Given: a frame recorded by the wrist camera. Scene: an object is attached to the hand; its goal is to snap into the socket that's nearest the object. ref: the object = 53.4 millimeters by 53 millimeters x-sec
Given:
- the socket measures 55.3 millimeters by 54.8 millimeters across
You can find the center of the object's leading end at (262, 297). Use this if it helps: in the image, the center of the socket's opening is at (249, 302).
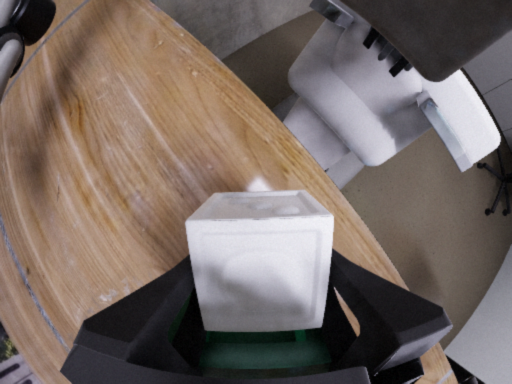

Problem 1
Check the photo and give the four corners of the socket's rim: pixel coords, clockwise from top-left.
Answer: (209, 271), (292, 270), (306, 340), (189, 340)

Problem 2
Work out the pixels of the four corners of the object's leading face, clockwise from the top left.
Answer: (221, 273), (303, 270), (322, 328), (204, 331)

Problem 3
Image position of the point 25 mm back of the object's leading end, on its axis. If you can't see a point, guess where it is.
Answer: (261, 257)

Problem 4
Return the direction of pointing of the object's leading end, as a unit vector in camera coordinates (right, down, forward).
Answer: [0.04, 0.98, 0.18]

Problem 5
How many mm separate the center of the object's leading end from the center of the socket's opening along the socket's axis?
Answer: 3.8 mm

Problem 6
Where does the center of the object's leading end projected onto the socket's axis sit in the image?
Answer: (248, 297)

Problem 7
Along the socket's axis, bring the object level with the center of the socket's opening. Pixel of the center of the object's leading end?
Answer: (262, 302)

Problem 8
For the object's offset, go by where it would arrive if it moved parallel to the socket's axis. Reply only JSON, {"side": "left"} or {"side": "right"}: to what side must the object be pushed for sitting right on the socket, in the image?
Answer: {"side": "left"}

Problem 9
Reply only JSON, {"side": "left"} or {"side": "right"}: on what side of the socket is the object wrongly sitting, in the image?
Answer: {"side": "right"}

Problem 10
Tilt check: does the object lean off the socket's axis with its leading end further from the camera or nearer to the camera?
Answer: Nearer

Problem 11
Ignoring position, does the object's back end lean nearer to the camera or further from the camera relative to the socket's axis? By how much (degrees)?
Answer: 8° further
